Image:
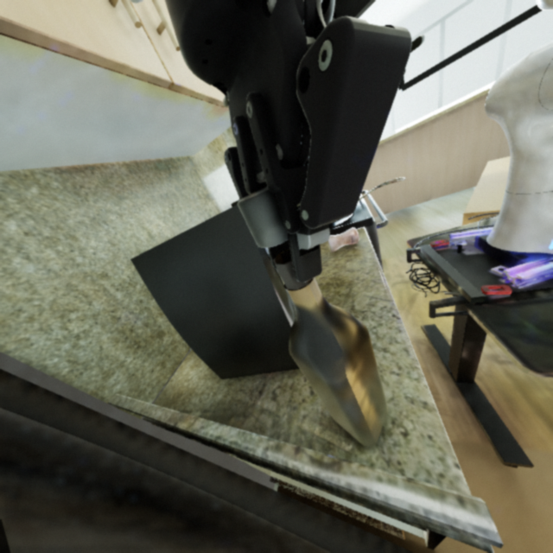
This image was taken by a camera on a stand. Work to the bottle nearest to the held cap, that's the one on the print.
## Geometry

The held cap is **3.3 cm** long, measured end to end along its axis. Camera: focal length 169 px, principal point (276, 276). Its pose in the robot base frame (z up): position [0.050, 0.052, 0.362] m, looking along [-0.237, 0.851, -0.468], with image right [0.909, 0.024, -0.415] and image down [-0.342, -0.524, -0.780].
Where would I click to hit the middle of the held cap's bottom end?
(276, 238)
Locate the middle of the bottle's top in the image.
(287, 255)
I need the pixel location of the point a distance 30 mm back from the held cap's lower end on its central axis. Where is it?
(259, 197)
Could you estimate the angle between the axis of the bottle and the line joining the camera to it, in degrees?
67 degrees
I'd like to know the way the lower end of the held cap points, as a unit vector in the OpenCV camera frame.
[0.37, 0.78, 0.51]
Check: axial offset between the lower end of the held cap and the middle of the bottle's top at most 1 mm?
No
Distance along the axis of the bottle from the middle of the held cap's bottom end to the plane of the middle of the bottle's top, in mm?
17.0 mm
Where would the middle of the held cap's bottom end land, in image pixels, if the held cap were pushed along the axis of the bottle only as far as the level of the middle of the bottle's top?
(285, 257)
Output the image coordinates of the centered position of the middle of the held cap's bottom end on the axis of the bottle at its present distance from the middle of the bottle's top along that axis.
(278, 236)
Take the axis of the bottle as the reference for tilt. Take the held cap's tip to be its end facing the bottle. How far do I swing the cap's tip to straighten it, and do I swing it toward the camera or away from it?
3°, toward the camera
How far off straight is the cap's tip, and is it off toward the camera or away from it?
3°, away from the camera
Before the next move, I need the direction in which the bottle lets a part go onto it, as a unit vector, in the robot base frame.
[0.00, 0.00, -1.00]
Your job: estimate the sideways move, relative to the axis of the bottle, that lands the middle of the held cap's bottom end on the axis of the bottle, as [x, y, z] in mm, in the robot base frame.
[1.4, 1.0, 0.0]
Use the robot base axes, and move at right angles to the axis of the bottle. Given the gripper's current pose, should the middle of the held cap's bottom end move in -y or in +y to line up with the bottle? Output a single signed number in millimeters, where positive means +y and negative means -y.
1.0
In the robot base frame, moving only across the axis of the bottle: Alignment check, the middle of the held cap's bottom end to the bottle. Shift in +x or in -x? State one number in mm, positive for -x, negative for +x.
-1.4
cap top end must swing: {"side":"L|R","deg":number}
{"side":"L","deg":3}
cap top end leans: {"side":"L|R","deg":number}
{"side":"R","deg":3}
